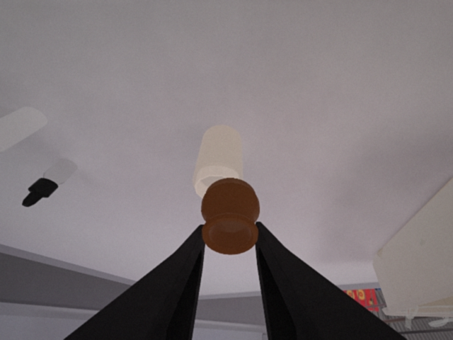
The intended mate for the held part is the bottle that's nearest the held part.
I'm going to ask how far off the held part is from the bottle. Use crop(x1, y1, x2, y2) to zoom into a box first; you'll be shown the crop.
crop(160, 150, 290, 280)
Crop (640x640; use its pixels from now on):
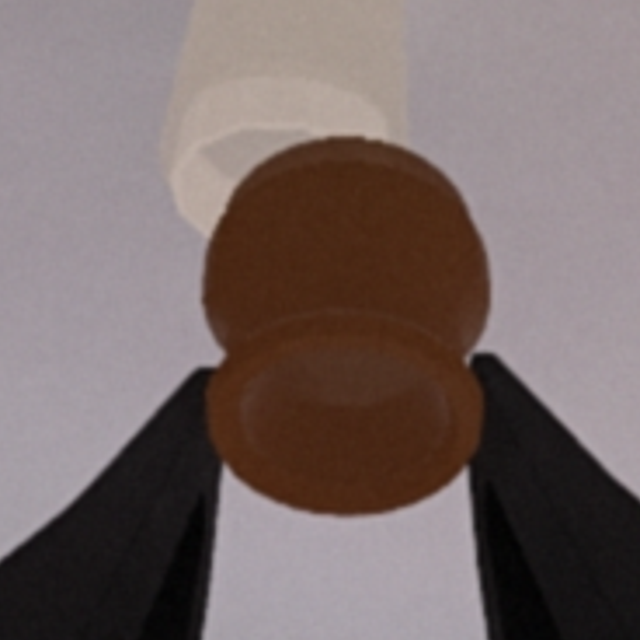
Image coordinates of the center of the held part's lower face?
(346, 244)
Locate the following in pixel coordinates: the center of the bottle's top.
(280, 196)
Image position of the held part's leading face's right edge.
(472, 253)
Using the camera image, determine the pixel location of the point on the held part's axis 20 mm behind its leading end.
(344, 343)
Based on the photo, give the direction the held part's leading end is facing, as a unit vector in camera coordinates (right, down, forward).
[0.03, -0.49, 0.87]
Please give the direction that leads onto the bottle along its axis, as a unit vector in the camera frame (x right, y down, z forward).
[0.04, -0.70, 0.71]
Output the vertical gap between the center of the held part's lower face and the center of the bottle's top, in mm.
7.5
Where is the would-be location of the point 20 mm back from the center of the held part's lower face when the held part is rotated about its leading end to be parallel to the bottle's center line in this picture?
(342, 367)
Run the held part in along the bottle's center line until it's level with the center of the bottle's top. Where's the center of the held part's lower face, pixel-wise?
(347, 205)
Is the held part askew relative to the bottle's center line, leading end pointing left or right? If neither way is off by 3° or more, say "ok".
ok
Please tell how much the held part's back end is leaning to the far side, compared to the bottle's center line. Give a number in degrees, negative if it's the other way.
-15
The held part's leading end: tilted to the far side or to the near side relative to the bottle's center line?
Far side
